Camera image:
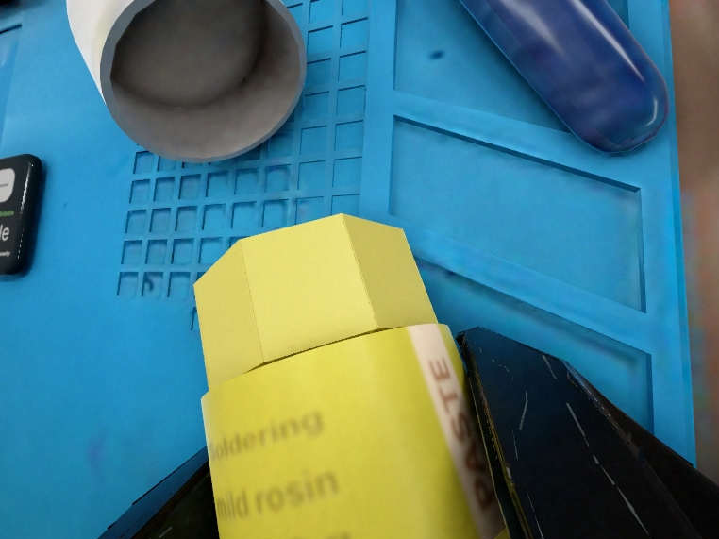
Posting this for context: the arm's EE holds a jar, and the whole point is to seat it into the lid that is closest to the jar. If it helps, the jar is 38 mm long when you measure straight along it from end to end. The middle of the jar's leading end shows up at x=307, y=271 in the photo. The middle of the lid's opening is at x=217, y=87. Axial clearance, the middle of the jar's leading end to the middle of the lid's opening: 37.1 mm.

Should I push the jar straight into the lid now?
Not yet. Tilt the jar's back end 15 degrees right and 2 degrees to the far side, pivoting on its leading end. Shift the jar 3.2 mm right and 1.5 mm to the near side. Then slide it straight in.
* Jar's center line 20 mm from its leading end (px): x=343, y=410
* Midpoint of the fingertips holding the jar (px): x=360, y=383
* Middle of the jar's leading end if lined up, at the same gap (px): x=323, y=257
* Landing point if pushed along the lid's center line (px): x=205, y=102
